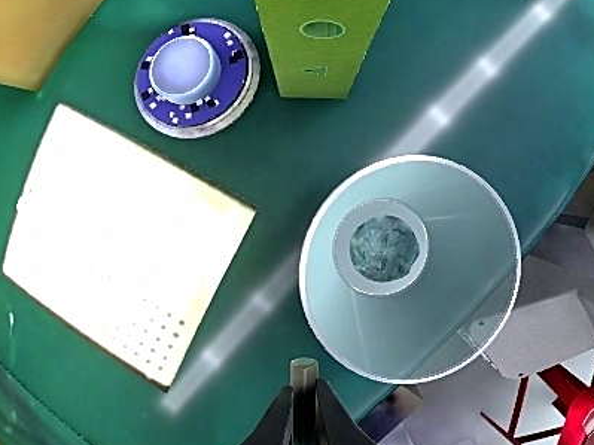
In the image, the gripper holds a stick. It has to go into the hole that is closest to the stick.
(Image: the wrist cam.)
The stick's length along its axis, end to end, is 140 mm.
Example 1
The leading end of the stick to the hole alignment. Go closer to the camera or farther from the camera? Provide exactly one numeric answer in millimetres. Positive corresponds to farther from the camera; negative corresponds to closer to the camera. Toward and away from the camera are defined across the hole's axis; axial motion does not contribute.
-5.0
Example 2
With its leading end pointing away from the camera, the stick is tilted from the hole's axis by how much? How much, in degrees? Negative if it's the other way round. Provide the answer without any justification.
7
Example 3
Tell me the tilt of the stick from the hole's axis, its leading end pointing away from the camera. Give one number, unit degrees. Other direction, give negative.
7
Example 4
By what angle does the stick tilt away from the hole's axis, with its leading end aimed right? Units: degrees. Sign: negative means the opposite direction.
-1
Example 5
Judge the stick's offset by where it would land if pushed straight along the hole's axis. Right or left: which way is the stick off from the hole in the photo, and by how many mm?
Left, 2.8 mm
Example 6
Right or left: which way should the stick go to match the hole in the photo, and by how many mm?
Right, 2.8 mm
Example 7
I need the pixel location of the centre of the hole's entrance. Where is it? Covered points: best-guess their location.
x=322, y=29
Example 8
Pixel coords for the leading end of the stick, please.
x=304, y=361
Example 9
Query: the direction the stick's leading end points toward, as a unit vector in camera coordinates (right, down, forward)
[0.01, -0.99, -0.14]
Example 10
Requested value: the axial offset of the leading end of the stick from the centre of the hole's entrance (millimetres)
94.6 mm
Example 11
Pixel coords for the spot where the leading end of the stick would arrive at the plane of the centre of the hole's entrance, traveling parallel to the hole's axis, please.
x=311, y=36
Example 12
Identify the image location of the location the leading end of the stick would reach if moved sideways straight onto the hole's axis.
x=314, y=369
